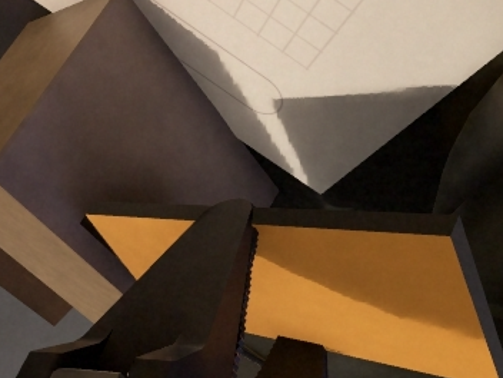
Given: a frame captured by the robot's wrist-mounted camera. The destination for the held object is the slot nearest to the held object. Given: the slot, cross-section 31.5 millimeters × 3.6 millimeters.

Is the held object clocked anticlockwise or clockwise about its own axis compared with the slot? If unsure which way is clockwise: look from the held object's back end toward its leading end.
Clockwise
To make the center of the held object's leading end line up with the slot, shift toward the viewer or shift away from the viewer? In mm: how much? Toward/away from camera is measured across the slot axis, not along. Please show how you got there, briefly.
Leading end at (128, 261), slot at (137, 264)
Gap along the axis ≈ 3.8 mm
Pushed straight in, it lands at (116, 259)
Its miss has a component of 20.7 px toward the viewer
Scale that way ≈ 4.08 px/mm
Offset = 20.7 / 4.08 = 5.1 mm
Answer: Away, 5.1 mm
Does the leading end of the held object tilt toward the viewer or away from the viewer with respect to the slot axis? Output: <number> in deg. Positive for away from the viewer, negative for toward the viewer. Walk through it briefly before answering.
If it were straight, the held object would be seen about 37° from end-on
It's seen about 45° from end-on
Its back end leans 45 - 37 = 8° away from the viewer, so its leading end points toward the viewer
Answer: -8
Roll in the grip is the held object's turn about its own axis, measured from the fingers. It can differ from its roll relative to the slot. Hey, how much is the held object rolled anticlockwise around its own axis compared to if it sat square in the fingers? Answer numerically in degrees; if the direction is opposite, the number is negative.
+2
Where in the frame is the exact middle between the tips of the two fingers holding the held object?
(274, 270)
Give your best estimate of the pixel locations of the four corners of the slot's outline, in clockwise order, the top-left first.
(89, 208), (186, 300), (178, 315), (79, 223)
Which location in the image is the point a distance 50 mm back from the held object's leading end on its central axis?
(390, 300)
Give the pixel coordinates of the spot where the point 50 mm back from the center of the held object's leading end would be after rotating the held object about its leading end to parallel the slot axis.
(364, 298)
